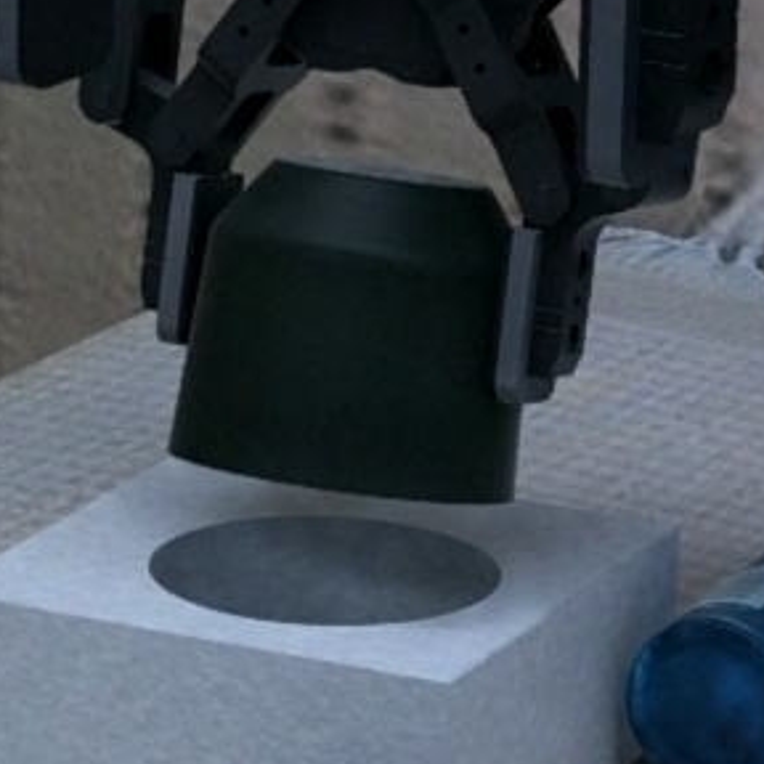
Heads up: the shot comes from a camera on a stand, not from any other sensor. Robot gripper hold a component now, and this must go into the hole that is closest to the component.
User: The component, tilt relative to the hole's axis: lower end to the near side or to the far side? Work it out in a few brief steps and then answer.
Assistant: If it were straight, the component would be seen about 73° from end-on
It's seen about 84° from end-on
Its tail end leans 84 - 73 = 11° to the far side, so its lower end points to the near side
Final answer: Near side
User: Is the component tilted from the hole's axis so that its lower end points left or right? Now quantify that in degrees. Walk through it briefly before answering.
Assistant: Lower end at [340, 474]
50 mm back along its center line: [373, 246]
If it were straight, that would be at [348, 252]
The difference has a component of 24.9 px right
At about 4.64 px/mm, that's 24.9 / 4.64 = 5.4 mm
Its tail end leans asin(5.4 / 50) = 6° that way, so its lower end points left
Final answer: Left, 6 degrees
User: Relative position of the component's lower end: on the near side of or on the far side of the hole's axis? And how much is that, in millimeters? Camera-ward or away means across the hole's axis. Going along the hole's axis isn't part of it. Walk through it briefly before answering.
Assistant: Lower end at [340, 474], hole at [324, 569]
Gap along the axis ≈ 23.7 mm
Pushed straight in, it lands at [337, 578]
Its miss has a component of 8.4 px to the near side
Scale that way ≈ 1.42 px/mm
Offset = 8.4 / 1.42 = 5.9 mm
Final answer: Near side, 5.9 mm
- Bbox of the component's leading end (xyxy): [167, 445, 514, 505]
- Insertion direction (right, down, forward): [-0.02, 0.94, 0.33]
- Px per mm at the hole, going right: 4.6
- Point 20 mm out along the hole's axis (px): [327, 482]
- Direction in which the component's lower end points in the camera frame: [-0.14, 0.98, 0.14]
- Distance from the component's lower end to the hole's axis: 6.5 mm
